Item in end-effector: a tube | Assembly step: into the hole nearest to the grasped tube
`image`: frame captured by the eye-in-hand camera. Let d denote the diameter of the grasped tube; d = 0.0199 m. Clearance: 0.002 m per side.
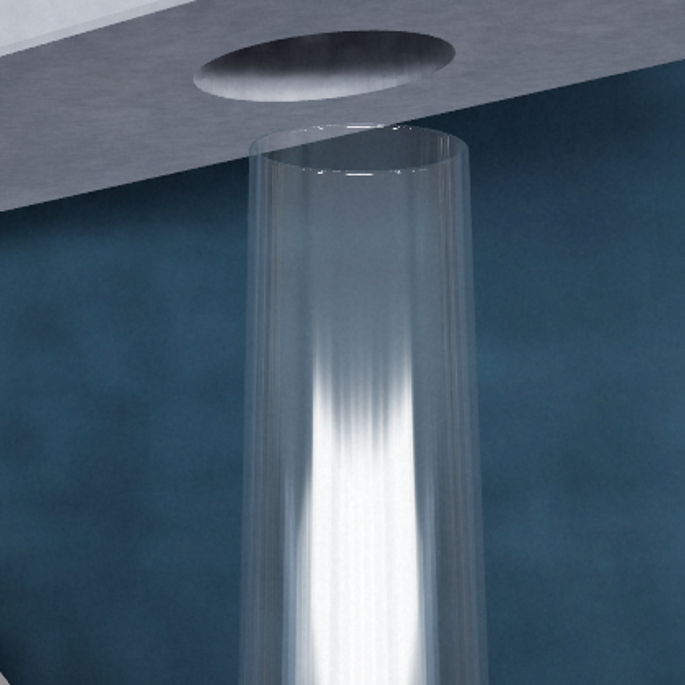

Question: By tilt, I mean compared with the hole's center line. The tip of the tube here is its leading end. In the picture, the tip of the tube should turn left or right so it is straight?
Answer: left
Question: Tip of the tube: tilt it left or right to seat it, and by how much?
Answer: Left by 6.2°
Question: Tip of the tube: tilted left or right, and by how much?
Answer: Right by 6.2°
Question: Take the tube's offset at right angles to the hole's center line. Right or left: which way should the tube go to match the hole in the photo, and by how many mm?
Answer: Left, 2 mm
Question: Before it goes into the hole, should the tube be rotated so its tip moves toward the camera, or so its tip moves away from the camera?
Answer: It should be rotated so its tip moves toward the camera.
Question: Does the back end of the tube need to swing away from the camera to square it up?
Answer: Yes
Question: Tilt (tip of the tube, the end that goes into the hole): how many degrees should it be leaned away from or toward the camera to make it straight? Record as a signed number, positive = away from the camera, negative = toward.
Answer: -1.8°
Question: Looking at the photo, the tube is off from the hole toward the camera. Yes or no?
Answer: No
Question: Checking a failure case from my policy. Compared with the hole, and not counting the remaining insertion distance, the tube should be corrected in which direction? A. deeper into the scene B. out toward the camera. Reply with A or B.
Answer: B
